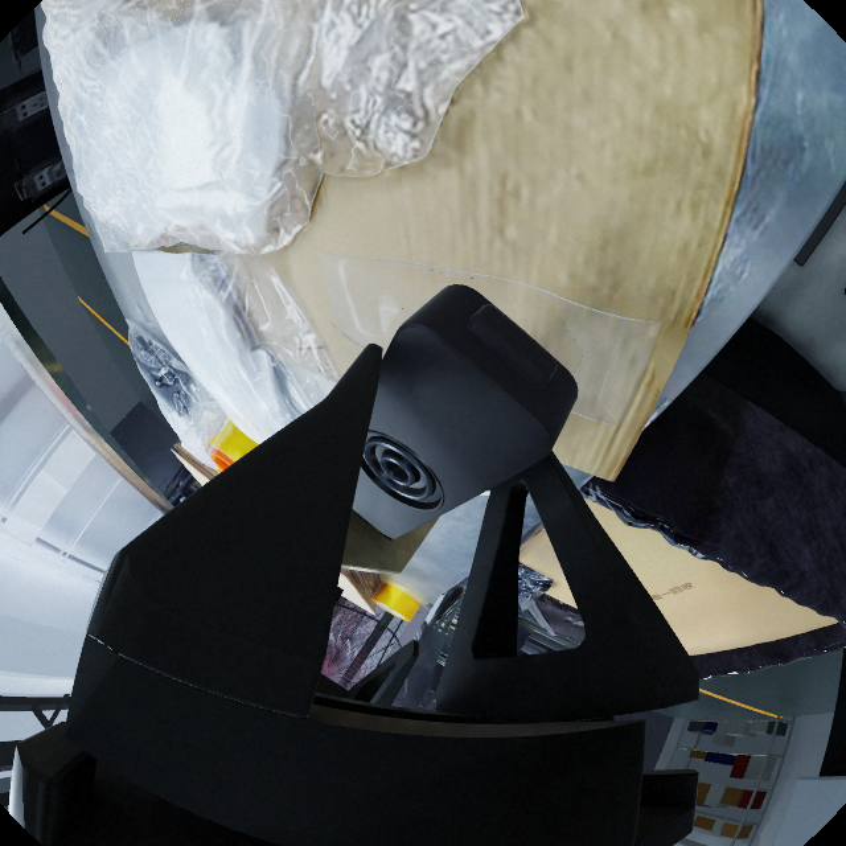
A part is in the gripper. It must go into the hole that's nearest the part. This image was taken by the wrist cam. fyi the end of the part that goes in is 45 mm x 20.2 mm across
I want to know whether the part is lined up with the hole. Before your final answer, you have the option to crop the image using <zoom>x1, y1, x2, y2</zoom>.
<zoom>300, 260, 650, 610</zoom>
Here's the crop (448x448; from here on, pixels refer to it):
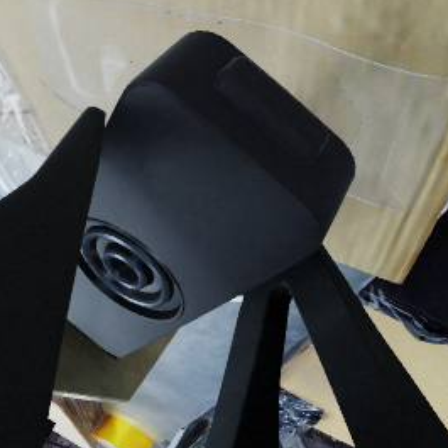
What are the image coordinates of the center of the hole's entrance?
(87, 302)
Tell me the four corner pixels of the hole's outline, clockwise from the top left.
(59, 244), (148, 319), (117, 361), (24, 284)
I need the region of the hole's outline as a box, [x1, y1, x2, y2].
[24, 244, 148, 361]
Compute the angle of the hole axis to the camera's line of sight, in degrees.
19°
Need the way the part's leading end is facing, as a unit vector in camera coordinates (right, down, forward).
[-0.36, 0.41, 0.84]
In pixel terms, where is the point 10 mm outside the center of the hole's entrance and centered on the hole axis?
(93, 296)
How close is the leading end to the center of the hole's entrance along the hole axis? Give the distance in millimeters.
7.1 mm
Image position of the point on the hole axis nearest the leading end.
(91, 298)
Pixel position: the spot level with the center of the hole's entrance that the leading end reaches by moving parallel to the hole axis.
(83, 308)
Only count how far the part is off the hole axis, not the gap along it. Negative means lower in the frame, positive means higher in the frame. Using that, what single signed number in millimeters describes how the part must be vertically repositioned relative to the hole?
+2.7 mm
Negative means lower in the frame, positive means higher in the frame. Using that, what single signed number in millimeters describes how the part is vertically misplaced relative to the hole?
-2.7 mm
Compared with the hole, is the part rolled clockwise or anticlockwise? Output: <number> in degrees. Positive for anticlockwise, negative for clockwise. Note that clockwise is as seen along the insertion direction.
-1
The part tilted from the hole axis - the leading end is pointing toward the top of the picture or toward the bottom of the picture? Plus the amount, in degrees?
down, 1°
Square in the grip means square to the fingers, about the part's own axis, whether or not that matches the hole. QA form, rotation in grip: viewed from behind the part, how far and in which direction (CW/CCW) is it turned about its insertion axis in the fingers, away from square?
22° CW
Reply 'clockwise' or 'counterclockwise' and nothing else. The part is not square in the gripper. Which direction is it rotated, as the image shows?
clockwise
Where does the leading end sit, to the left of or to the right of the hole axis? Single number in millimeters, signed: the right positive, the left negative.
-1.6
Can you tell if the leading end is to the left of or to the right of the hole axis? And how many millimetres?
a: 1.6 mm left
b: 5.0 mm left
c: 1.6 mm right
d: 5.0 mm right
a
